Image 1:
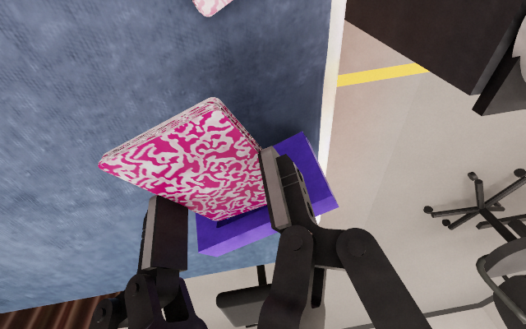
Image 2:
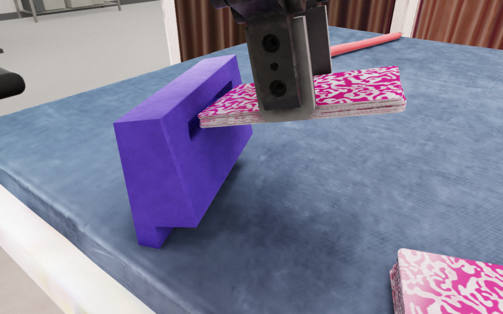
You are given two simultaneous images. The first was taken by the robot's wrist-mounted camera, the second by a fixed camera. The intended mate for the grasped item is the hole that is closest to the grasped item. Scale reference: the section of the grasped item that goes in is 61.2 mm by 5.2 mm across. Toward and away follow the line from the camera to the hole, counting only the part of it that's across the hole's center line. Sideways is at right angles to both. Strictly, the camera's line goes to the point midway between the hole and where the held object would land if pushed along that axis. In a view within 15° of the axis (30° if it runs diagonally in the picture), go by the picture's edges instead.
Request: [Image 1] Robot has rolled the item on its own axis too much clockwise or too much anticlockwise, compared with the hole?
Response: clockwise
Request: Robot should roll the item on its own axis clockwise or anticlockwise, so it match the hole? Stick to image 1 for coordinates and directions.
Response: anticlockwise
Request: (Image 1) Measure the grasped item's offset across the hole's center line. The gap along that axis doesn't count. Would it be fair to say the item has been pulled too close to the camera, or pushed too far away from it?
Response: pulled
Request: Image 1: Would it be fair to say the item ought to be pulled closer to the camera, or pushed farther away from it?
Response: pushed
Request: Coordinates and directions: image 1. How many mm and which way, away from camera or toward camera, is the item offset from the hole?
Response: 3 mm toward the camera.
